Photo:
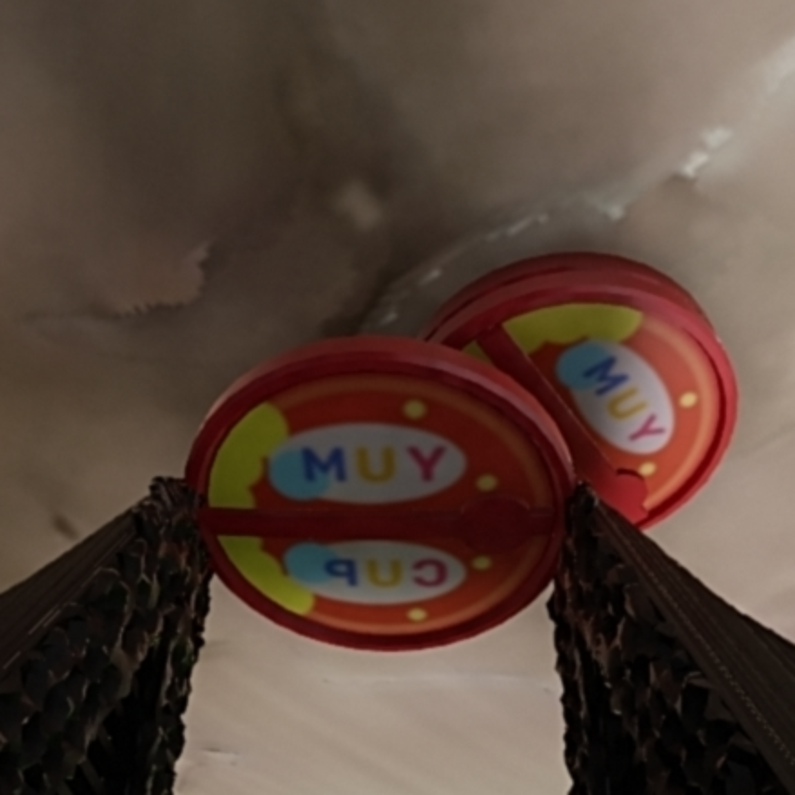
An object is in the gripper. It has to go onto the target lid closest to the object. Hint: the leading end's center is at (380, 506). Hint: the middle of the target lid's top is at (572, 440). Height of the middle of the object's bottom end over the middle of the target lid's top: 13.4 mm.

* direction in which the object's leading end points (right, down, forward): [0.05, -0.36, 0.93]
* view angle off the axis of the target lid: 41 degrees
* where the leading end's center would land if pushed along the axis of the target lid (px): (386, 440)
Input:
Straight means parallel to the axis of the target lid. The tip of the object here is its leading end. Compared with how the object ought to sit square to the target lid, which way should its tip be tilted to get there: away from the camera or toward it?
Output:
Toward it
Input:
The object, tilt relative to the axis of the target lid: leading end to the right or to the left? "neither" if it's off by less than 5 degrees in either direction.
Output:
neither
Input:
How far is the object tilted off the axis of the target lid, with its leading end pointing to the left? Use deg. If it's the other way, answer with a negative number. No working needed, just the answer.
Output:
1
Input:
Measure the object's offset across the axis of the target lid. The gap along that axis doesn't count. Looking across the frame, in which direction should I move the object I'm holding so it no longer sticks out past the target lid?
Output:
To the right.
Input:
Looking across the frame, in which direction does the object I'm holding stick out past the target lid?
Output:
To the left.
